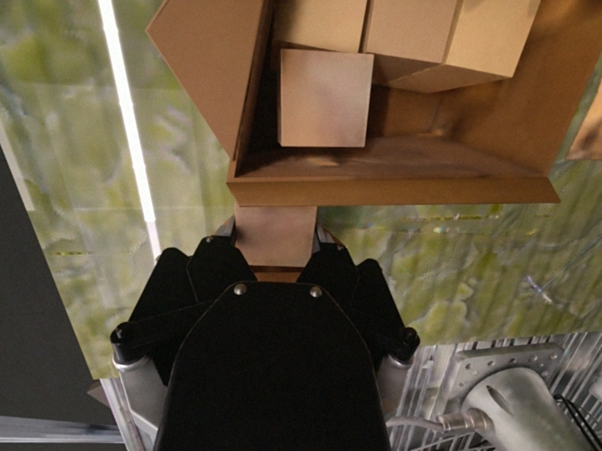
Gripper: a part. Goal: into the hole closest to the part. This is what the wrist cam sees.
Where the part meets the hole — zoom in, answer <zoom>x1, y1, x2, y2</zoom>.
<zoom>210, 190, 340, 320</zoom>
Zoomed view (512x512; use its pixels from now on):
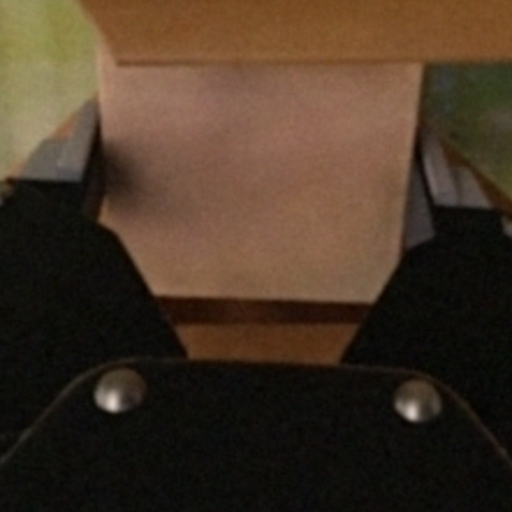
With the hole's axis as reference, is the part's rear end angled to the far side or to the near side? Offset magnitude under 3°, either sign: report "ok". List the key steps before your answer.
Leading end at (255, 213)
30 mm back along its center line: (261, 100)
If it were straight, that would be at (261, 111)
The difference has a component of 11.8 px to the far side
At about 2.99 px/mm, that's 11.8 / 2.99 = 3.9 mm
Its rear end leans asin(3.9 / 30) = 7° that way, so its leading end points to the near side
Answer: far side
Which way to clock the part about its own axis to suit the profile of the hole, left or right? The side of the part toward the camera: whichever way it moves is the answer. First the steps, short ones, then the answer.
Across its leading end, its midline runs from (127, 209) to (379, 216)
Matched to the hole, that would run from (127, 213) to (379, 212)
So it's rolled about 3° left
Answer: right
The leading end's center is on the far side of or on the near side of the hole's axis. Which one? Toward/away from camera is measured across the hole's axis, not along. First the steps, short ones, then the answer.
Leading end at (255, 213), hole at (256, 225)
Gap along the axis ≈ 9.1 mm
Pushed straight in, it lands at (254, 240)
Its miss has a component of 15.1 px to the near side
Scale that way ≈ 3.07 px/mm
Offset = 15.1 / 3.07 = 4.9 mm
Answer: near side
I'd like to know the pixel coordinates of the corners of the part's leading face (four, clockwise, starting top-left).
(141, 137), (368, 145), (393, 304), (110, 299)
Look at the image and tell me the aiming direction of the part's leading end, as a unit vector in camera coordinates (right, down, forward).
[-0.10, 0.84, 0.54]
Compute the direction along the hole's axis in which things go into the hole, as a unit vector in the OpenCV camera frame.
[-0.11, 0.76, 0.65]
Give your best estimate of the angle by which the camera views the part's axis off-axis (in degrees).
53°
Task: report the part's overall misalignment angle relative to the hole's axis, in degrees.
8°
